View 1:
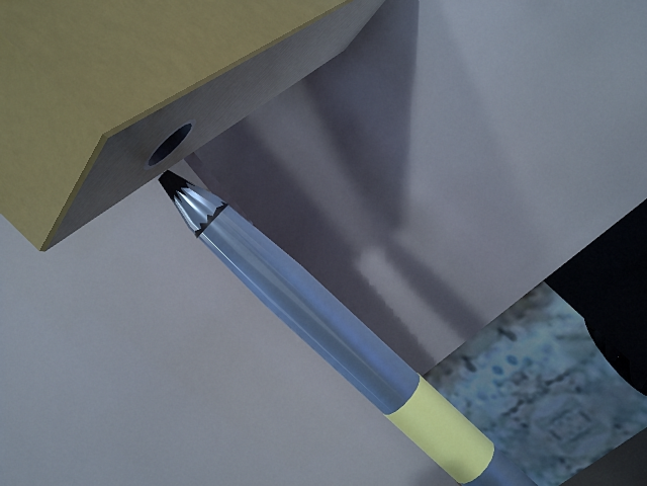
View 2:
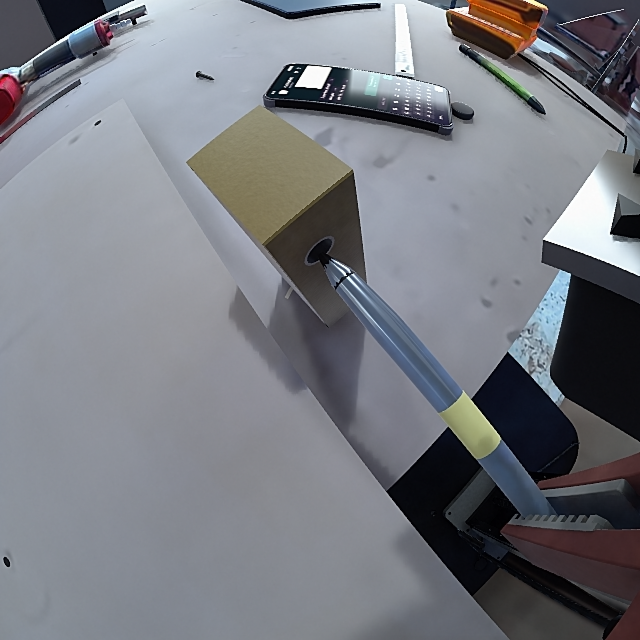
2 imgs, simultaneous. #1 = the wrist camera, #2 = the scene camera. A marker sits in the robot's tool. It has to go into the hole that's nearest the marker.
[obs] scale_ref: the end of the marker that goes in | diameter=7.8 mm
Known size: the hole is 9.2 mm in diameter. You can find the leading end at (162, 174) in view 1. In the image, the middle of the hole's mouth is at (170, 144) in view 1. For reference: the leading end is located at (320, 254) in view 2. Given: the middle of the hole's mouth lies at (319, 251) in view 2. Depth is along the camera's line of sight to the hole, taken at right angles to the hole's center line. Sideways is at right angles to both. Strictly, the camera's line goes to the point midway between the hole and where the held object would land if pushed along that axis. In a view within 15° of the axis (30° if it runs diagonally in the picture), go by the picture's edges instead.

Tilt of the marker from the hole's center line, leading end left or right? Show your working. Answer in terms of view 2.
Leading end at (320, 254)
50 mm back along its center line: (446, 397)
If it were straight, that would be at (453, 395)
The difference has a component of 6.8 px left
At about 4.01 px/mm, that's 6.8 / 4.01 = 1.7 mm
Its rear end leans asin(1.7 / 50) = 2° that way, so its leading end points right
Final answer: right
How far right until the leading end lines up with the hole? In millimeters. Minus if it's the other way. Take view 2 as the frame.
0.5
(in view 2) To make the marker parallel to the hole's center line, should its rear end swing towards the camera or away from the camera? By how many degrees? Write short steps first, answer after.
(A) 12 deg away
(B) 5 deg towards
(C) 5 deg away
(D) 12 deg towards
If it were straight, the marker would be seen about 66° from end-on
It's seen about 71° from end-on
Its rear end leans 71 - 66 = 5° away from the camera, so its leading end points towards the camera
Final answer: B
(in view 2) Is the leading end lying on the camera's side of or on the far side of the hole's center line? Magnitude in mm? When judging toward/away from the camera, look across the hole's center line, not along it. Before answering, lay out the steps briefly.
View 2: leading end at (320, 254), hole at (319, 251)
View 1: leading end at (162, 174), hole at (170, 144)
Let g be the gap along the axis, d the offset away from view 2's camera, and s the offset to the right in view 2
s ≈ -0.5 mm
In view 2 it looks 0.8 mm out along the axis: 0.91 g + 0.41 d = 0.8
In view 1 it looks 4.0 mm across the axis (down is positive): -0.82 d - 0.58 s = 4.0
Solving: g = 2.9 mm, d = -4.5 mm
Final answer: camera's side, 4.5 mm
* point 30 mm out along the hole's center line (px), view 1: (305, 280)
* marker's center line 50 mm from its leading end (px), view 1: (395, 388)
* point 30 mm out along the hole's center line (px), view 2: (393, 327)
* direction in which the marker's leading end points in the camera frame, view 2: [-0.64, -0.74, 0.19]
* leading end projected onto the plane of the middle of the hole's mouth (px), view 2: (313, 247)
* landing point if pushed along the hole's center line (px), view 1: (149, 160)
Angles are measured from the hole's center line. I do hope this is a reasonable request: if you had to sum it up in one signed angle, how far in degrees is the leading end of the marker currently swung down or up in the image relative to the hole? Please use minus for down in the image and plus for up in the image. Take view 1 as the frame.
-2°
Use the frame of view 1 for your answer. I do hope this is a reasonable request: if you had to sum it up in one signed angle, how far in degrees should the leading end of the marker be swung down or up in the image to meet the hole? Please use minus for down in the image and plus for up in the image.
+2°
